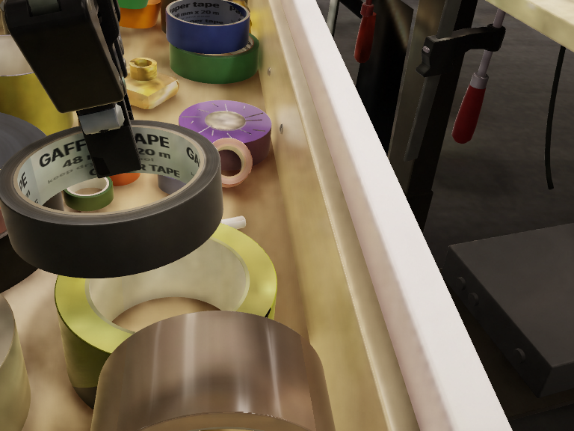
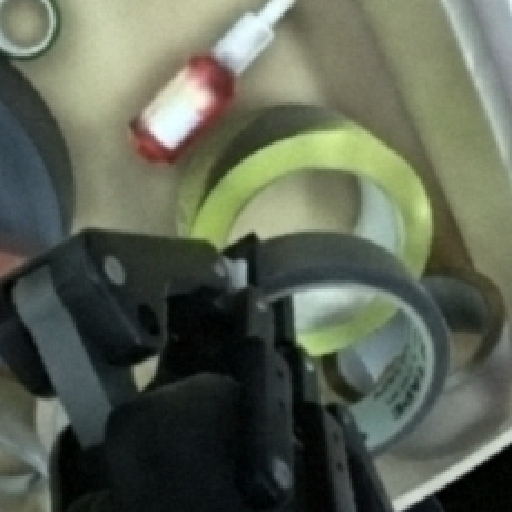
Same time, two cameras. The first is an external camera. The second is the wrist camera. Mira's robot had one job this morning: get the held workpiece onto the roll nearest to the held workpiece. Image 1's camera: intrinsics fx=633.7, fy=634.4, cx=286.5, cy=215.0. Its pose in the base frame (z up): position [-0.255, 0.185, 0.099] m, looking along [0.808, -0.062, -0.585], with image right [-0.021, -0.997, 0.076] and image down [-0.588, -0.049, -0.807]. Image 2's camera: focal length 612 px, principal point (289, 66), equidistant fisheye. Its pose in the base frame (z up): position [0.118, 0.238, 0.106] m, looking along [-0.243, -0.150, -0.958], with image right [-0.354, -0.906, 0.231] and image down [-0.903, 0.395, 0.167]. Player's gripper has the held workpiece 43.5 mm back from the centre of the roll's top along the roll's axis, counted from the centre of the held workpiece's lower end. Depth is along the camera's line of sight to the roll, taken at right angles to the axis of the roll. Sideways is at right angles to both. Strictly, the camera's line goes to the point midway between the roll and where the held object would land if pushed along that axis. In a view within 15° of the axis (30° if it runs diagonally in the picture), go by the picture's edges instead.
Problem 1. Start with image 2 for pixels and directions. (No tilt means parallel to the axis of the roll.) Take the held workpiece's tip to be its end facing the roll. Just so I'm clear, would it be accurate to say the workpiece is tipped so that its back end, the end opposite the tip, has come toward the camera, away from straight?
Yes

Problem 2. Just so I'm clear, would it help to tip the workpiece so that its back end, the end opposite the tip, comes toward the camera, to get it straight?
No

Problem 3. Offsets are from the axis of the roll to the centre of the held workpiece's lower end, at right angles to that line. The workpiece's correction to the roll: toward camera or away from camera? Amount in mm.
Toward camera, 6 mm.

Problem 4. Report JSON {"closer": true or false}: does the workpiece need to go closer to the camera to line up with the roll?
{"closer": true}
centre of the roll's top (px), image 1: (169, 278)

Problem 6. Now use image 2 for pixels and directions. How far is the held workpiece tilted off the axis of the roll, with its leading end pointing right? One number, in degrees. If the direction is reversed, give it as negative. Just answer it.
4

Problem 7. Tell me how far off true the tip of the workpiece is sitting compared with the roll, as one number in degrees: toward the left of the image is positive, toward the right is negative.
-4°

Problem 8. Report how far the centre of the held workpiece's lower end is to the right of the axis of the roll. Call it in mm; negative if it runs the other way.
-20

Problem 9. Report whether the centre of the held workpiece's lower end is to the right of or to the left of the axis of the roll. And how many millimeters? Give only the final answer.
20 mm left
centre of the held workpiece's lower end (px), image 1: (119, 214)
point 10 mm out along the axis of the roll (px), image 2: (322, 265)
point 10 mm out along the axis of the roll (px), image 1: (168, 262)
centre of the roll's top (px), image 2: (315, 254)
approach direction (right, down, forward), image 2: [-0.23, -0.17, 0.96]
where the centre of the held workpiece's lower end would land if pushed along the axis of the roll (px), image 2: (279, 287)
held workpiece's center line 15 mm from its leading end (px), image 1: (114, 185)
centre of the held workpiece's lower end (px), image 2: (305, 344)
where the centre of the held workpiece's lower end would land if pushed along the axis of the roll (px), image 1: (126, 286)
